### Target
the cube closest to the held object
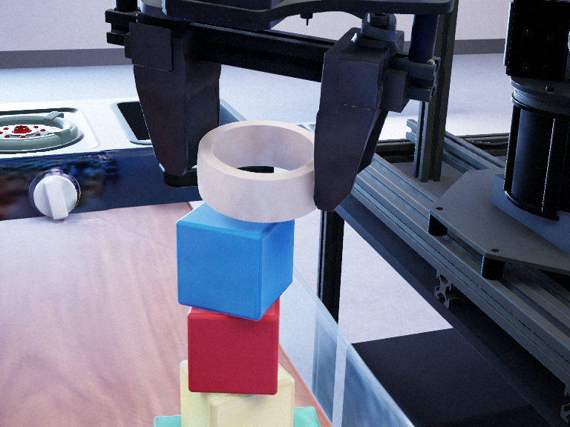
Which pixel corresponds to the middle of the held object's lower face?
[261, 189]
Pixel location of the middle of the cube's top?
[237, 211]
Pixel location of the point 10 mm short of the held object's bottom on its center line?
[262, 161]
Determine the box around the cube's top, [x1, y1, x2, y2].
[173, 190, 296, 236]
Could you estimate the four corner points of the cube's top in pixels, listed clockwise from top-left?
[173, 220], [217, 190], [296, 203], [260, 236]
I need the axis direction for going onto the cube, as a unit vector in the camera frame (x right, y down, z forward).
[-0.03, 0.93, 0.36]
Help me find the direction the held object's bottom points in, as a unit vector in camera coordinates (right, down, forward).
[-0.05, 0.86, 0.51]
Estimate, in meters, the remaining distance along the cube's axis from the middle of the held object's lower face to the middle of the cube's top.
0.0067 m
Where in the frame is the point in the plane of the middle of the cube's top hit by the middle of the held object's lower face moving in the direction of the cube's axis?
[261, 209]
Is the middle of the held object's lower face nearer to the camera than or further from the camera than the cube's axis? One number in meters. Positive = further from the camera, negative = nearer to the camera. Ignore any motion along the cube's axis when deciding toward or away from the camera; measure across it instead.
0.0024
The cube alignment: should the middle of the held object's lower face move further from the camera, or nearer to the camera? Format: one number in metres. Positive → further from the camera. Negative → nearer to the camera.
-0.0024
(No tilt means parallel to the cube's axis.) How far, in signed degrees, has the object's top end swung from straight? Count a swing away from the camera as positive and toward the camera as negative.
-10°
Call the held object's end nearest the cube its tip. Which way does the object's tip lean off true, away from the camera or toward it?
Away
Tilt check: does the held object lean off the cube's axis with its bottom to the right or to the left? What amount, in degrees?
1 deg left
